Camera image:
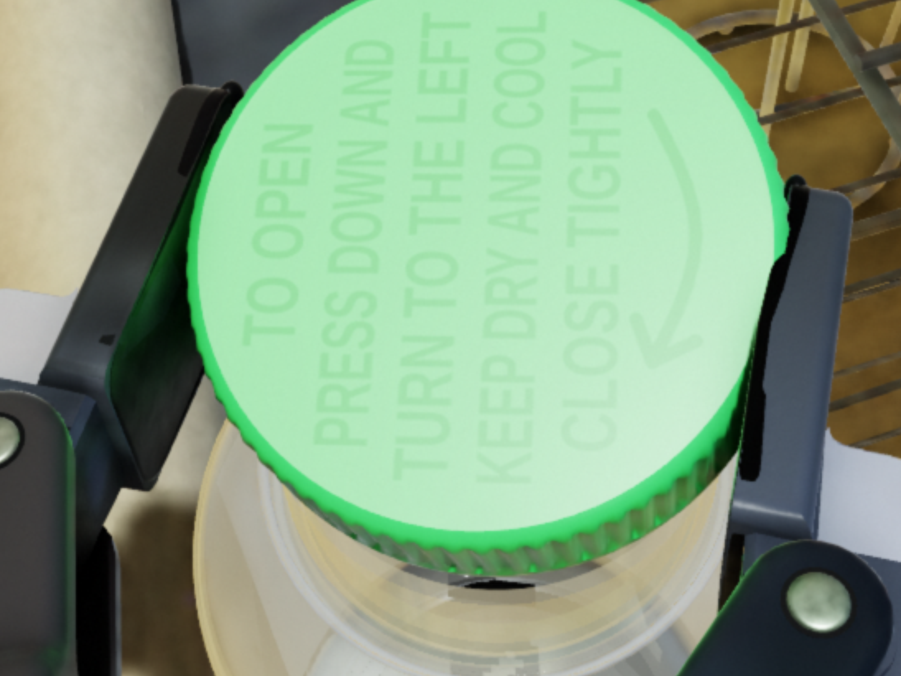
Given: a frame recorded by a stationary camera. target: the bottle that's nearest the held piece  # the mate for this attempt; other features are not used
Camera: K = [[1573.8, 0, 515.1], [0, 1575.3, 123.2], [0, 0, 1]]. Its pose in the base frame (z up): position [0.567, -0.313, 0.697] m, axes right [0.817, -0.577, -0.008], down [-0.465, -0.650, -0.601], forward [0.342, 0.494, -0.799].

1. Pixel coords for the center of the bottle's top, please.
[499, 372]
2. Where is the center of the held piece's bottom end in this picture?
[499, 281]
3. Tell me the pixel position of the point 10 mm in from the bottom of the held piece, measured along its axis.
[489, 254]
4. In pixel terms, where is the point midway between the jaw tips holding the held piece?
[524, 167]
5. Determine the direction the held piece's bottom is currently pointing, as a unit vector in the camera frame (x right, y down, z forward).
[0.09, 0.36, 0.93]
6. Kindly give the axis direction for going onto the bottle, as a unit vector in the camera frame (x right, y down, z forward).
[0.01, 0.60, 0.80]
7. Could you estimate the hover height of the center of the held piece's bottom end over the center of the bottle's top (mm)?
9.2
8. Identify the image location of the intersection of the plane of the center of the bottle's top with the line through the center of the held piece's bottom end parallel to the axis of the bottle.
[501, 325]
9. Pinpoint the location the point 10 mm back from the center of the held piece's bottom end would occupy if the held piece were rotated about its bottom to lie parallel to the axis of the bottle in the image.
[498, 228]
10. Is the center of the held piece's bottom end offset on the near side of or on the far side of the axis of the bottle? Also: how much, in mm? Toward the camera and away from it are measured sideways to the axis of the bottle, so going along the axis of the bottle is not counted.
5.8 mm to the far side
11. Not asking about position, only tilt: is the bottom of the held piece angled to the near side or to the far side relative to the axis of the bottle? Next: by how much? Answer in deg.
16° to the far side
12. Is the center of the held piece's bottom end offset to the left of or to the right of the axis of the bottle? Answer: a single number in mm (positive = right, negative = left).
0.3
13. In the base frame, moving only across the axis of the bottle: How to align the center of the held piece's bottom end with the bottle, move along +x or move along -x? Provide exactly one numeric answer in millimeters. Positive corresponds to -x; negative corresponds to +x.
3.5
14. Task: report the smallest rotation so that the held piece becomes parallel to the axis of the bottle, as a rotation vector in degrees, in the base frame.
[-10, 13, 0]
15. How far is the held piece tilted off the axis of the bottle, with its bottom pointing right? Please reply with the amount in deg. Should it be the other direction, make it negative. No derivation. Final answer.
5
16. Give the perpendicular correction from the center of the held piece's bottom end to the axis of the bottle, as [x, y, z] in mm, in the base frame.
[-3.5, -4.6, 0.0]
